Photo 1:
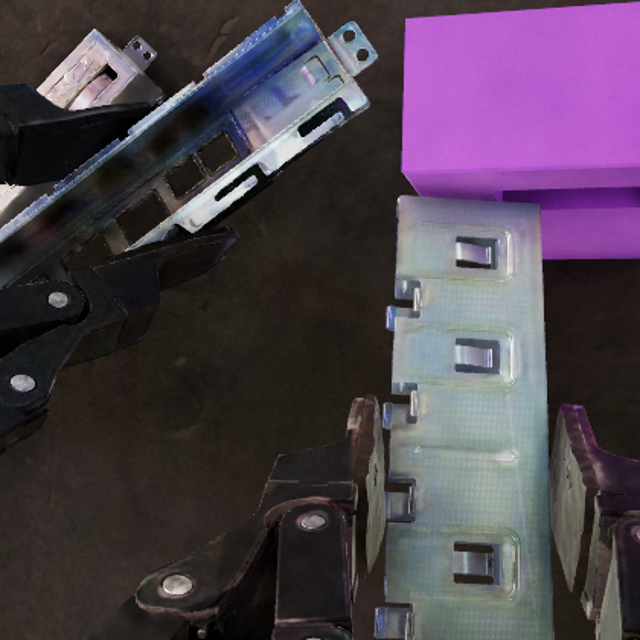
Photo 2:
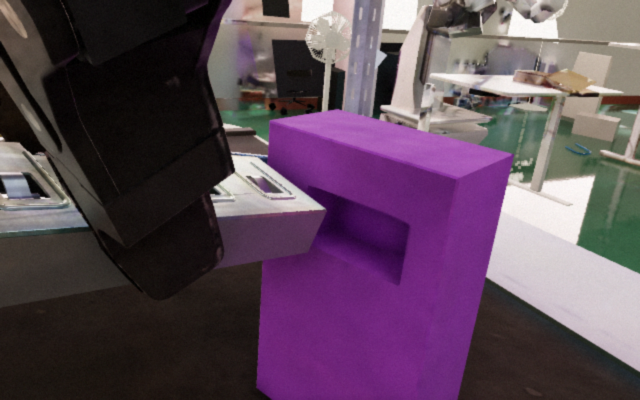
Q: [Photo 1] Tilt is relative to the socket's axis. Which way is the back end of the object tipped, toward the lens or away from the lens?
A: Toward the lens
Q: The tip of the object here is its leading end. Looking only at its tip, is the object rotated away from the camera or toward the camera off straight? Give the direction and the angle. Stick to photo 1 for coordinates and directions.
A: Away from the camera, 12°
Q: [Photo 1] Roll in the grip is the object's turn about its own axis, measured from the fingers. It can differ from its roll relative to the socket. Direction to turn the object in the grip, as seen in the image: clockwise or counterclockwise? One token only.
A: counterclockwise
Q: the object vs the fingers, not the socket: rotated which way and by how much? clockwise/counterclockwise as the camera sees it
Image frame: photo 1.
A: clockwise, 4°
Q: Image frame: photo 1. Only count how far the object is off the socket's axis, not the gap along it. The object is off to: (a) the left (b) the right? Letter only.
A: a
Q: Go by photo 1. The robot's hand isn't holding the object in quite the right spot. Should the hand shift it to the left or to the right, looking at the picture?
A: It should shift it to the right.
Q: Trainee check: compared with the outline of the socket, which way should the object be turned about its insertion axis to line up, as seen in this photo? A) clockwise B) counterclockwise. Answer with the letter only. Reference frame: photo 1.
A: B
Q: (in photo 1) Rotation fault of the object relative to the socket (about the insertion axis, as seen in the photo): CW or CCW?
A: CW
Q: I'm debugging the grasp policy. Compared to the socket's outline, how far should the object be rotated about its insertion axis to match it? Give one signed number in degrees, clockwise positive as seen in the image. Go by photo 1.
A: -14°
